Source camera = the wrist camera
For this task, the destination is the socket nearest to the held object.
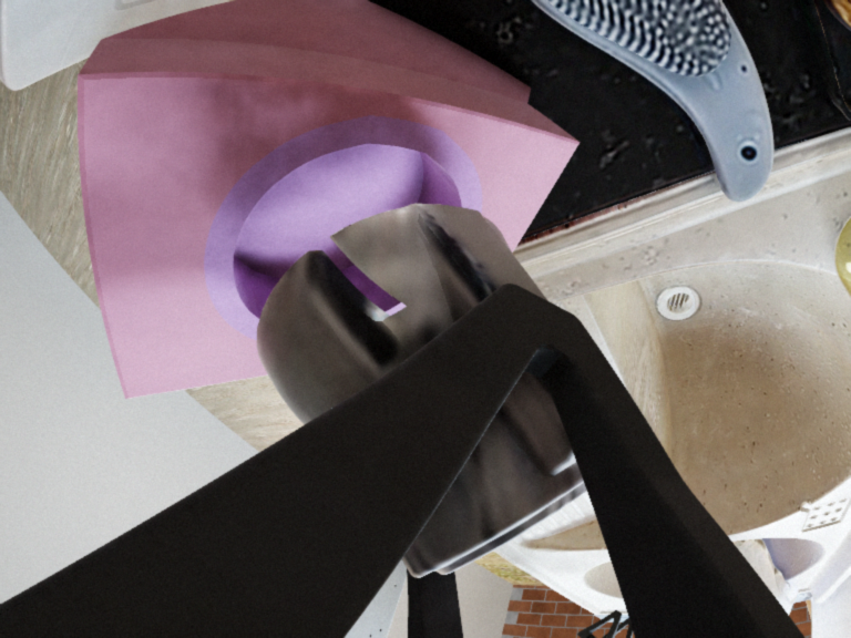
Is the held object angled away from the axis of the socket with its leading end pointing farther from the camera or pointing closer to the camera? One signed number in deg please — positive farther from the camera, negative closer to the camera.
1
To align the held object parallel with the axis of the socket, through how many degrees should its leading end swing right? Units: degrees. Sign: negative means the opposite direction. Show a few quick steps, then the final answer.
Leading end at (391, 310)
50 mm back along its center line: (503, 500)
If it were straight, that would be at (505, 499)
The difference has a component of 1.8 px left
At about 5.24 px/mm, that's 1.8 / 5.24 = 0.3 mm
Its back end leans asin(0.3 / 50) = 0° that way
Answer: 0
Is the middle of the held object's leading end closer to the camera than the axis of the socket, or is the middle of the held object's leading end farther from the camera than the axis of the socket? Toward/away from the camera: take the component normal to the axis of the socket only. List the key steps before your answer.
Leading end at (391, 310), socket at (356, 251)
Gap along the axis ≈ 26.1 mm
Pushed straight in, it lands at (351, 241)
Its miss has a component of 10.9 px closer to the camera
Scale that way ≈ 2.46 px/mm
Offset = 10.9 / 2.46 = 4.4 mm
Answer: Closer
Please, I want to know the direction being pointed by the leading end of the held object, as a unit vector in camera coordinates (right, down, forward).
[-0.46, -0.73, 0.51]
